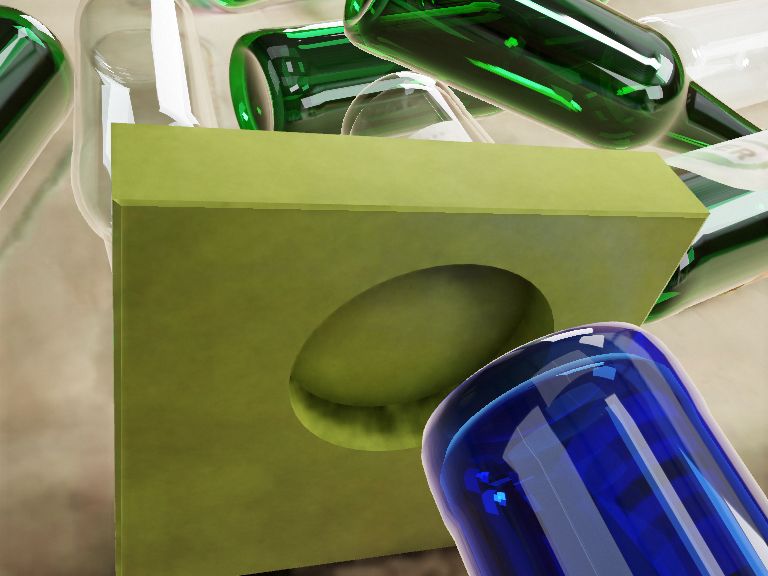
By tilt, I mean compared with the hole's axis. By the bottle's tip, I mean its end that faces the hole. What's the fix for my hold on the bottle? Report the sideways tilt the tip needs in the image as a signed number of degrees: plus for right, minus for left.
2°
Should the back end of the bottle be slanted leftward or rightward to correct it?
It should be slanted leftward.
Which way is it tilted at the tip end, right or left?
left
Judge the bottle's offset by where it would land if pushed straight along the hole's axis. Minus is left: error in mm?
21.3 mm
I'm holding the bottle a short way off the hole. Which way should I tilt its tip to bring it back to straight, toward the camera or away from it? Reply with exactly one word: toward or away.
away
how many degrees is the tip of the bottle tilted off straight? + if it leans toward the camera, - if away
+11°
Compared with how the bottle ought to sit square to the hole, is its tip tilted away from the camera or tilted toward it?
Toward it
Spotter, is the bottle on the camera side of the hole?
No
